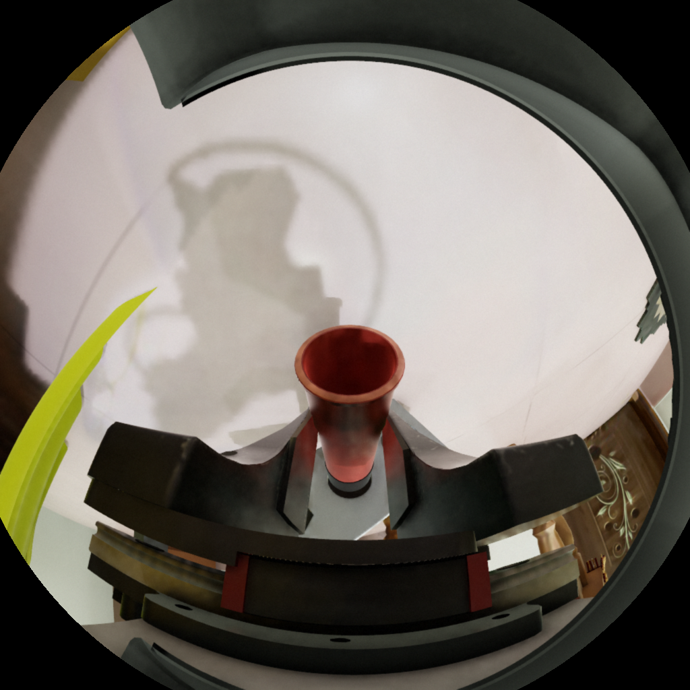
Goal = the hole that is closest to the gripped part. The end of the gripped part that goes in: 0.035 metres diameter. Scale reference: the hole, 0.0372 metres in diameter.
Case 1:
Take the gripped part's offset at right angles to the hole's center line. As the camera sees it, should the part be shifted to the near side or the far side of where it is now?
the near side
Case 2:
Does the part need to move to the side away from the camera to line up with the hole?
No
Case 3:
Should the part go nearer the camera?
Yes
